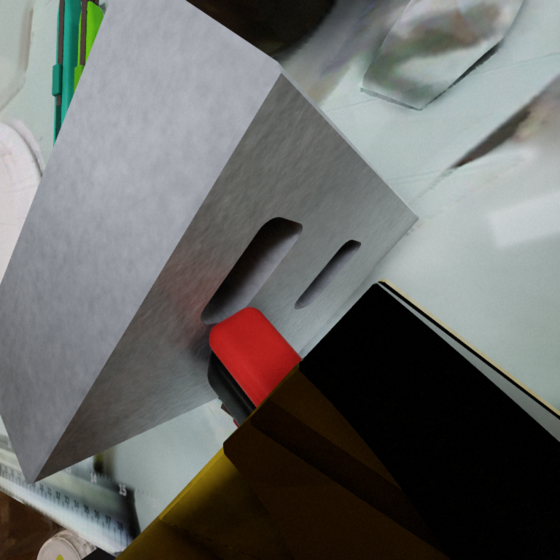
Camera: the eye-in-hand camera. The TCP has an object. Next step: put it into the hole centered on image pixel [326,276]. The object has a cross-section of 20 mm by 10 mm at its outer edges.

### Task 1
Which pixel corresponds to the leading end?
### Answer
[224, 338]

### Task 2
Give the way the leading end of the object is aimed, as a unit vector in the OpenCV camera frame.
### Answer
[-0.65, -0.68, 0.35]

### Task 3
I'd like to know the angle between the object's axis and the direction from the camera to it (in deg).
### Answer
71

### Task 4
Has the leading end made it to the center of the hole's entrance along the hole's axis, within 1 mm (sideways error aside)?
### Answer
yes

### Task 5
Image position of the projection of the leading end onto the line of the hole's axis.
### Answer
[328, 278]

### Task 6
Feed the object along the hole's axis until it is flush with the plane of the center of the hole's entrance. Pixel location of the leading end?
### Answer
[222, 336]

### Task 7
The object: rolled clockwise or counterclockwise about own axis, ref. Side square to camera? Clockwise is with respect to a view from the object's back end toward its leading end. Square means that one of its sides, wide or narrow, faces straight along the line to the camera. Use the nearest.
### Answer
clockwise

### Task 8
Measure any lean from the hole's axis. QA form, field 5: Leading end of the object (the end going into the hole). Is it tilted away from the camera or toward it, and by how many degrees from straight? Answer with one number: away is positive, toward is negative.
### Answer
-2°

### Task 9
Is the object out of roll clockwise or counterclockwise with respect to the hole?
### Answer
counterclockwise

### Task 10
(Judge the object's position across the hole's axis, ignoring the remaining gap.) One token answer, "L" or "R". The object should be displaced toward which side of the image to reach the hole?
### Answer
R

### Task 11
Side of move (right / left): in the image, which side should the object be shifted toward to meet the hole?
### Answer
Right

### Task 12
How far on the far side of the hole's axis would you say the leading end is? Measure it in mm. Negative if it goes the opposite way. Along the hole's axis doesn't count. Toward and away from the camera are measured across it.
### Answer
-16.3

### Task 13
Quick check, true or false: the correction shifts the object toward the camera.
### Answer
False

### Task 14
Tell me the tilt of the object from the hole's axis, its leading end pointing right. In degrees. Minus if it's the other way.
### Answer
0
